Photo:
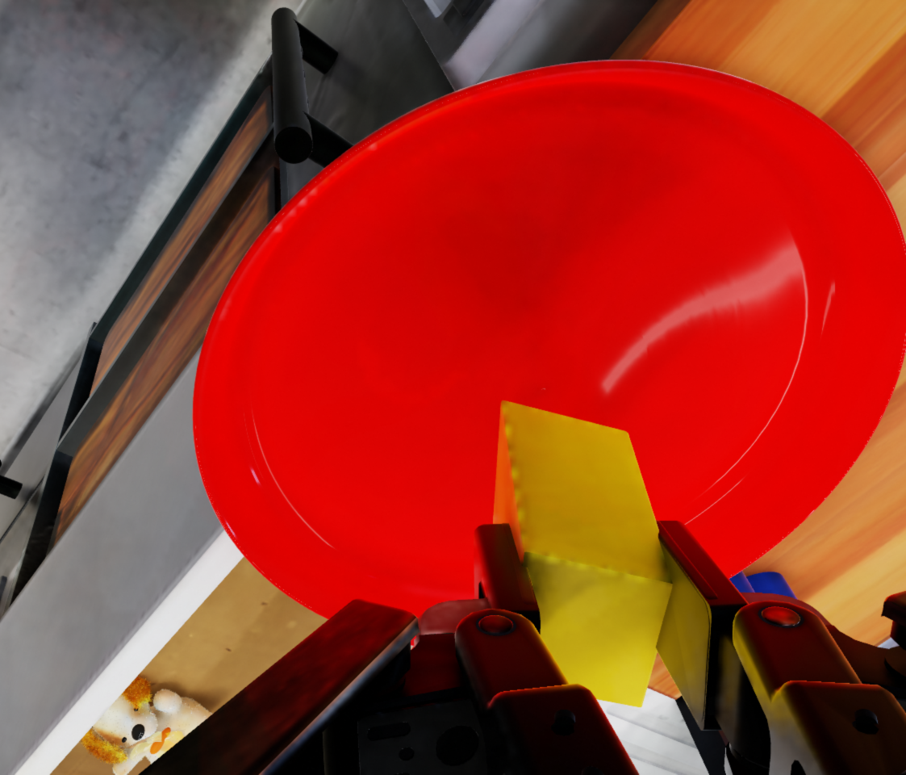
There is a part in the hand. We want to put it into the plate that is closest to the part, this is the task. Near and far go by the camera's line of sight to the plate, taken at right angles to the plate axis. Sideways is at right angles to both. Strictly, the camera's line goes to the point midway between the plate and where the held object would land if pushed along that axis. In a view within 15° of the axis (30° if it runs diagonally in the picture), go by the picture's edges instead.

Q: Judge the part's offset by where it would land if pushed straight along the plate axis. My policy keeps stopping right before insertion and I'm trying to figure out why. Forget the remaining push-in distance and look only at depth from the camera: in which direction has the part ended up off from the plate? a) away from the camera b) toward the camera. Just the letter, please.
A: b
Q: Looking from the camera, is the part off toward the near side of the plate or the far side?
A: Near side
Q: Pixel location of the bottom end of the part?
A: [556, 482]
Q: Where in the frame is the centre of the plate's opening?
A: [556, 428]
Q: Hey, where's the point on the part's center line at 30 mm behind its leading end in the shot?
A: [579, 593]
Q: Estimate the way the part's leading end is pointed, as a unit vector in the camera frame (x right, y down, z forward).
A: [0.01, -0.62, 0.78]
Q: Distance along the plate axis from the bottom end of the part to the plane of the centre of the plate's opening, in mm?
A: 31 mm
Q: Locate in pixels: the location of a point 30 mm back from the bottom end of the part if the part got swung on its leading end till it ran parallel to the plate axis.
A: [599, 588]
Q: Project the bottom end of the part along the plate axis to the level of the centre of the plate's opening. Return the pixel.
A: [522, 397]
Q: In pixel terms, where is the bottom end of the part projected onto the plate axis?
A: [593, 513]
